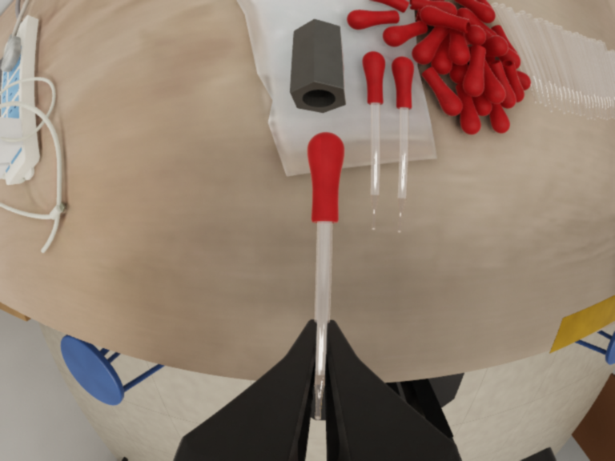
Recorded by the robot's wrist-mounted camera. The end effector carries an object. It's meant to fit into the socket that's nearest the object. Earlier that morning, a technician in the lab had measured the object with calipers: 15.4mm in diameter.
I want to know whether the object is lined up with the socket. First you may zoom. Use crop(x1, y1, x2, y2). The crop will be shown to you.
crop(190, 0, 500, 310)
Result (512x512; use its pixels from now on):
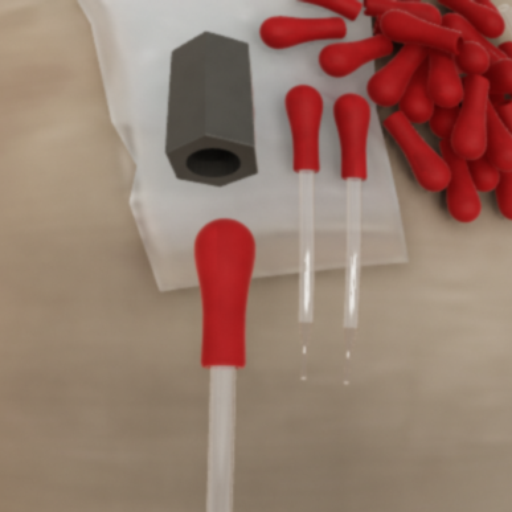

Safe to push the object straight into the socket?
No. Shift the object 3.2 mm left and 9.5 mm away from the camera. Then push it straight in.
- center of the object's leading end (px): [225, 221]
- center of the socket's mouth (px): [213, 163]
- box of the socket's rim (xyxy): [185, 148, 240, 177]
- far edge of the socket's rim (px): [213, 177]
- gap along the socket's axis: 24.1 mm
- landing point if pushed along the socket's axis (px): [224, 145]
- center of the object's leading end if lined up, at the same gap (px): [213, 235]
